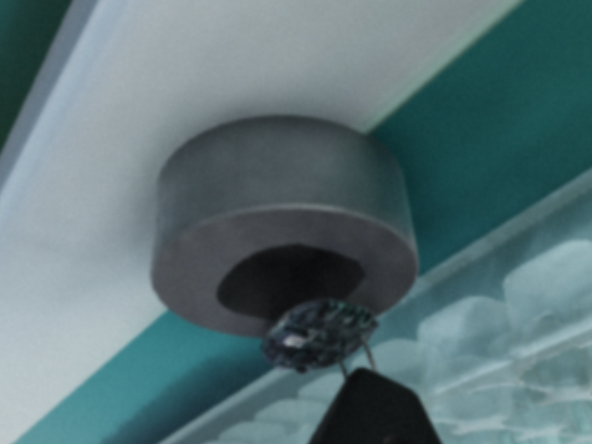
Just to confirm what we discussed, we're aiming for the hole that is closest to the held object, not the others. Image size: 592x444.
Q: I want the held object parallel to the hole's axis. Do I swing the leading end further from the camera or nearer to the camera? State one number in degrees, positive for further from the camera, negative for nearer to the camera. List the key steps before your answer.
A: Leading end at [318, 335]
10 mm back along its center line: [326, 378]
If it were straight, that would be at [322, 382]
The difference has a component of 2.5 px nearer to the camera
At about 1.72 px/mm, that's 2.5 / 1.72 = 1.5 mm
Its back end leans asin(1.5 / 10) = 9° that way, so its leading end points further from the camera
=> -9

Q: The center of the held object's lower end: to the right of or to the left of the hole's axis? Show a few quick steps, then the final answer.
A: Leading end at [318, 335], hole at [289, 286]
Gap along the axis ≈ 2.0 mm
Pushed straight in, it lands at [317, 326]
Its miss has a component of 24.7 px to the right
Scale that way ≈ 5.33 px/mm
Offset = 24.7 / 5.33 = 4.6 mm
=> right

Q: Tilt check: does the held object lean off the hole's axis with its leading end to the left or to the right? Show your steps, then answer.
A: Leading end at [318, 335]
10 mm back along its center line: [326, 378]
If it were straight, that would be at [322, 382]
The difference has a component of 4.3 px to the right
At about 5.22 px/mm, that's 4.3 / 5.22 = 0.8 mm
Its back end leans asin(0.8 / 10) = 5° that way, so its leading end points to the left
=> left

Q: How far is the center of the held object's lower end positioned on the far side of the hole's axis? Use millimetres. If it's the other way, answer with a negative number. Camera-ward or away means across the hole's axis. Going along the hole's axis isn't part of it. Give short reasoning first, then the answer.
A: Leading end at [318, 335], hole at [289, 286]
Gap along the axis ≈ 2.0 mm
Pushed straight in, it lands at [317, 326]
Its miss has a component of 41.0 px further from the camera
Scale that way ≈ 2.37 px/mm
Offset = 41.0 / 2.37 = 17.3 mm
=> 17.3

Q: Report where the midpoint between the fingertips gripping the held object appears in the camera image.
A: [374, 398]

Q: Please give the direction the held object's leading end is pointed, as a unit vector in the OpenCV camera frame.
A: [-0.20, -0.80, 0.56]

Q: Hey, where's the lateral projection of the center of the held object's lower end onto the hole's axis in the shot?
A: [290, 297]
